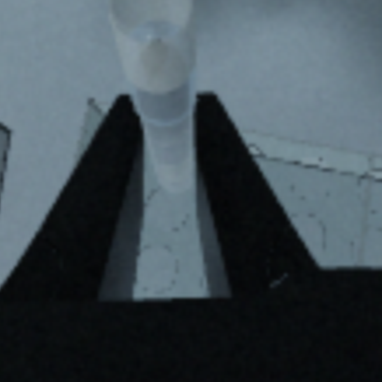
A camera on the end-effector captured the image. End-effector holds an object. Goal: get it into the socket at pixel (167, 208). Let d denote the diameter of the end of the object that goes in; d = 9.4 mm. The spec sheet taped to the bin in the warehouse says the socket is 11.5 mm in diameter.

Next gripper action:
Swing the object's tail end 4° left, pivoting on its leading end. Move the object 0.005 m left and 0.006 m down in the image. Then push it straight in.
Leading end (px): [176, 173]
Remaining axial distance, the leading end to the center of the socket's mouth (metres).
Unclear when looking along the axis: about 0.006 to 0.032 m. A look from the side would settle it.
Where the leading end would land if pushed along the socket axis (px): [185, 184]
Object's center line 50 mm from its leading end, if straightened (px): [152, 144]
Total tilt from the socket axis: 5°
